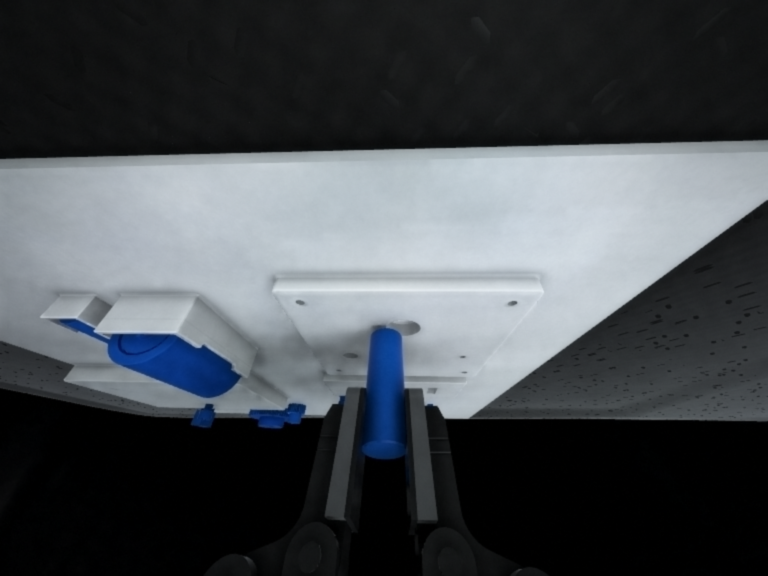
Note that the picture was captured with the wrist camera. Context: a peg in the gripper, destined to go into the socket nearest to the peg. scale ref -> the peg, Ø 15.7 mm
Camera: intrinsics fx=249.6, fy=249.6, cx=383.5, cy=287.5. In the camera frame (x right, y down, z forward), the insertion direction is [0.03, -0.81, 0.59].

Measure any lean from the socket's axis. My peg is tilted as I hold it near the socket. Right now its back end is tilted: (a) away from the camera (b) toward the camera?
b

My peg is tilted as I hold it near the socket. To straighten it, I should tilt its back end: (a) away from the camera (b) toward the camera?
a
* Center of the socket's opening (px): [403, 328]
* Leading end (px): [386, 338]
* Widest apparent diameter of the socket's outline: 34 px
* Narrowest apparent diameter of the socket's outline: 16 px
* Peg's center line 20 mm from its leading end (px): [385, 374]
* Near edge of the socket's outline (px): [403, 320]
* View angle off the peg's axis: 49.5 degrees
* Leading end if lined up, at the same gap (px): [403, 338]
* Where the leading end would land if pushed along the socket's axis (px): [386, 328]
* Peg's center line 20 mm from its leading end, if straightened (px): [385, 380]
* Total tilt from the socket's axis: 15.5 degrees
